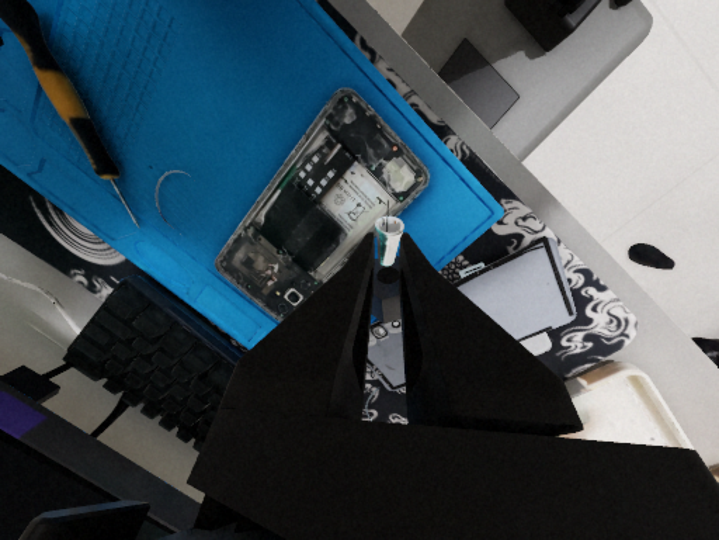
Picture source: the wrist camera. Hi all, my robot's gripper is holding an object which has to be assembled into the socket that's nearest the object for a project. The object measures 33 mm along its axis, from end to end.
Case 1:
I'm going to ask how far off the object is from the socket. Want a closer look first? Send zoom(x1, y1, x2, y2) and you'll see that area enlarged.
zoom(310, 170, 460, 320)
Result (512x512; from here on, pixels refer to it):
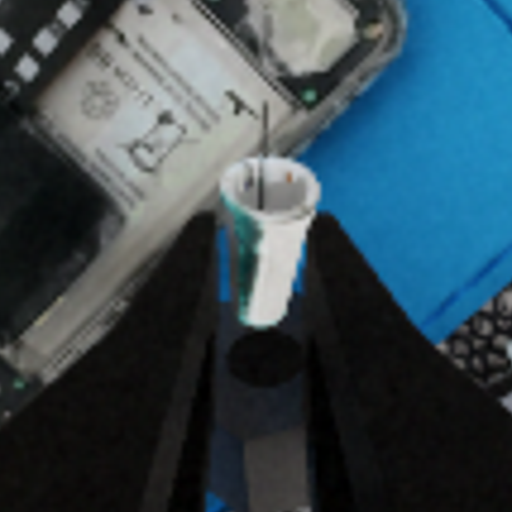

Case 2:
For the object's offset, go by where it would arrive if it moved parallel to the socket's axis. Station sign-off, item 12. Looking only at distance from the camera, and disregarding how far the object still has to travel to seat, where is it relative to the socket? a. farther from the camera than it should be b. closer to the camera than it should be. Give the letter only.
b

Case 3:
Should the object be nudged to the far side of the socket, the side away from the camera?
Yes

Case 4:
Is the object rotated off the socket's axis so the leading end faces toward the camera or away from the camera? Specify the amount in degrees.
Away, 1°
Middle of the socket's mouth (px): [265, 357]
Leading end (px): [258, 309]
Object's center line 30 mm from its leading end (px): [273, 128]
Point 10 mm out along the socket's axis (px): [262, 315]
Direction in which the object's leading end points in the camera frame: [0.03, 0.64, 0.76]
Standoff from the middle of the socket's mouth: 18 mm
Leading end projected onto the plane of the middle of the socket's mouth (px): [263, 386]
